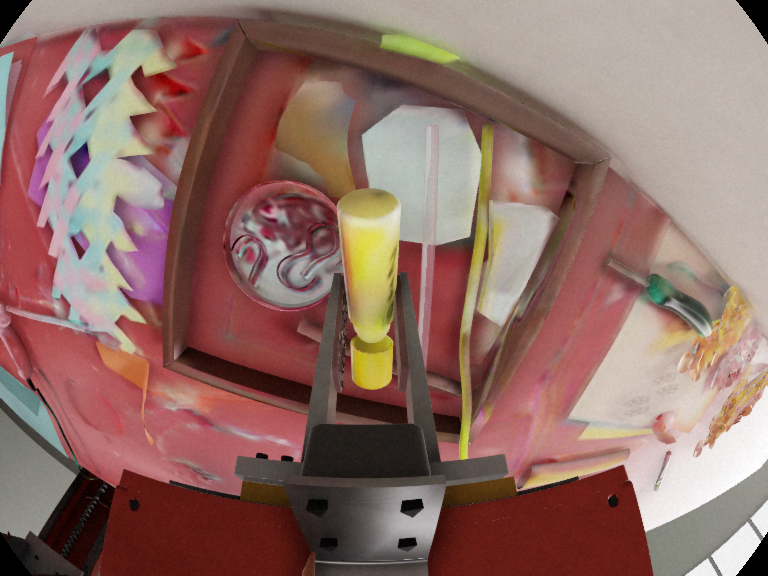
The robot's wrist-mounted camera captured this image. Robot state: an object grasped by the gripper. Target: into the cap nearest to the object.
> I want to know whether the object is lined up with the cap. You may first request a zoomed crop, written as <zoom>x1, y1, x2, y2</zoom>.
<zoom>290, 150, 510, 370</zoom>
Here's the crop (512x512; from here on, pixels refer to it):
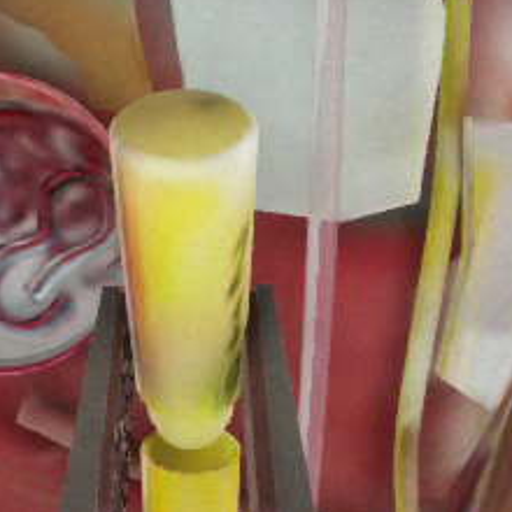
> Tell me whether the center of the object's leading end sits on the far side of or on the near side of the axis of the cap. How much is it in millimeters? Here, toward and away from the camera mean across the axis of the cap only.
far side, 2 mm
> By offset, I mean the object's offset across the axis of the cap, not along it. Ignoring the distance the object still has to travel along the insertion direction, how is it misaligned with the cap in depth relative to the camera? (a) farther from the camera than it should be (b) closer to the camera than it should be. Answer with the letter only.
a
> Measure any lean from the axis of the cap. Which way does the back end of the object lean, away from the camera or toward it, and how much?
Toward the camera, 26.0 degrees.
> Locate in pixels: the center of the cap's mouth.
[190, 448]
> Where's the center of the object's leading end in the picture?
[190, 419]
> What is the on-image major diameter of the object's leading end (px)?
71 px
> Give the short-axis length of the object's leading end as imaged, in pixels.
58 px
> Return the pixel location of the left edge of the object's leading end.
[155, 419]
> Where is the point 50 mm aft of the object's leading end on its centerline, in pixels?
[186, 267]
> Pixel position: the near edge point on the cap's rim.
[190, 472]
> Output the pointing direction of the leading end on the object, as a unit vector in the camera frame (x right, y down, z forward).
[-0.01, 0.67, 0.74]
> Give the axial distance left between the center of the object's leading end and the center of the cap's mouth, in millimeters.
7 mm
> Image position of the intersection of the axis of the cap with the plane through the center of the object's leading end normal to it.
[190, 422]
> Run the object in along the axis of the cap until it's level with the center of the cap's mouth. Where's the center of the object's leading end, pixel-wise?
[190, 444]
